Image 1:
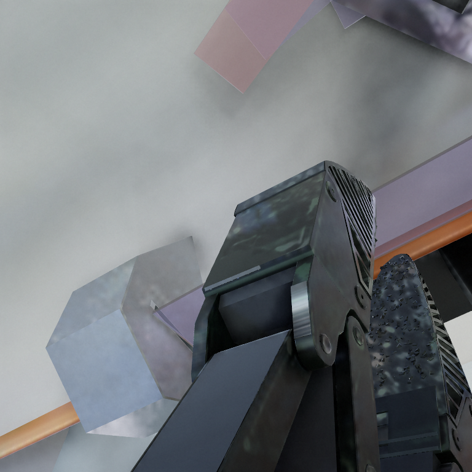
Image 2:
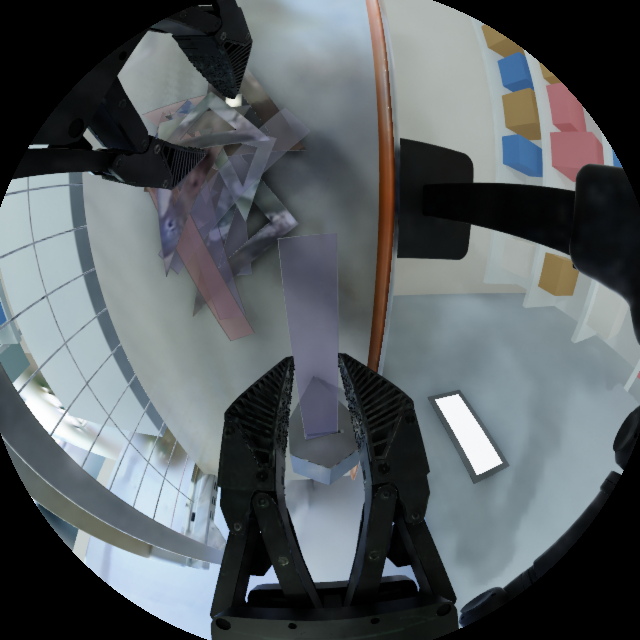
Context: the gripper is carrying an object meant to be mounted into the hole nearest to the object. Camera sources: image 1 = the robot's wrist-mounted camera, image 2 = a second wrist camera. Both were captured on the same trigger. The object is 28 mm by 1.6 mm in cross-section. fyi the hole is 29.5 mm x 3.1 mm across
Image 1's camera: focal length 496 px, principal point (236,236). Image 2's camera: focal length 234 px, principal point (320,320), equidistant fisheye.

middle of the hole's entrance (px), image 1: (175,330)
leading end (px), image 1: (174,330)
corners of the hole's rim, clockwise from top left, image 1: (155,304), (196,350), (195,355), (154,309)
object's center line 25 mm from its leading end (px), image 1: (224,305)
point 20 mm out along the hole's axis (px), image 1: (215,311)
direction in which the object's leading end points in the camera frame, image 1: [-0.82, 0.47, 0.32]
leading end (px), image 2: (321,436)
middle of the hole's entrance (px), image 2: (324,433)
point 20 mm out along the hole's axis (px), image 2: (324,420)
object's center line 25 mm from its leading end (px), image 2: (320,419)
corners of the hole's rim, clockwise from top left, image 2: (307,433), (340,430), (340,432), (307,436)
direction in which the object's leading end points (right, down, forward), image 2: [0.04, 0.86, 0.50]
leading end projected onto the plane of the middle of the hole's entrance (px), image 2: (321,437)
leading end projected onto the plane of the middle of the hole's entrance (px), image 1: (171,332)
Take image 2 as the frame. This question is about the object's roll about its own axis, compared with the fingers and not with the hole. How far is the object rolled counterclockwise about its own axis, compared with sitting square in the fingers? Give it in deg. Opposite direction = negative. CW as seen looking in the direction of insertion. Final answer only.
14.0
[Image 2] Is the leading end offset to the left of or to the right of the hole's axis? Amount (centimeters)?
0.18 cm left
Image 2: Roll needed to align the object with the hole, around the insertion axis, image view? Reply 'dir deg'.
cw 8.9
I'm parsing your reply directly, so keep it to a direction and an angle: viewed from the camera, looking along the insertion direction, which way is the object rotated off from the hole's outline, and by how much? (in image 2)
counterclockwise 8.9°
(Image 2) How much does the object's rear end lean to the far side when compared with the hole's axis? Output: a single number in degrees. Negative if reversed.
-2.3
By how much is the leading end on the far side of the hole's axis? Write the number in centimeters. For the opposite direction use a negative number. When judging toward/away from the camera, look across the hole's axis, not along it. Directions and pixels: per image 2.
-0.39
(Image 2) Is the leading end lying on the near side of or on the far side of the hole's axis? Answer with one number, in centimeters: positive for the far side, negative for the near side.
-0.39
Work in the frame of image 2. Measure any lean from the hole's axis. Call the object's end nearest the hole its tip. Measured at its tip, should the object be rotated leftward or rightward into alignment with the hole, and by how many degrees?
Leftward, 2.4°
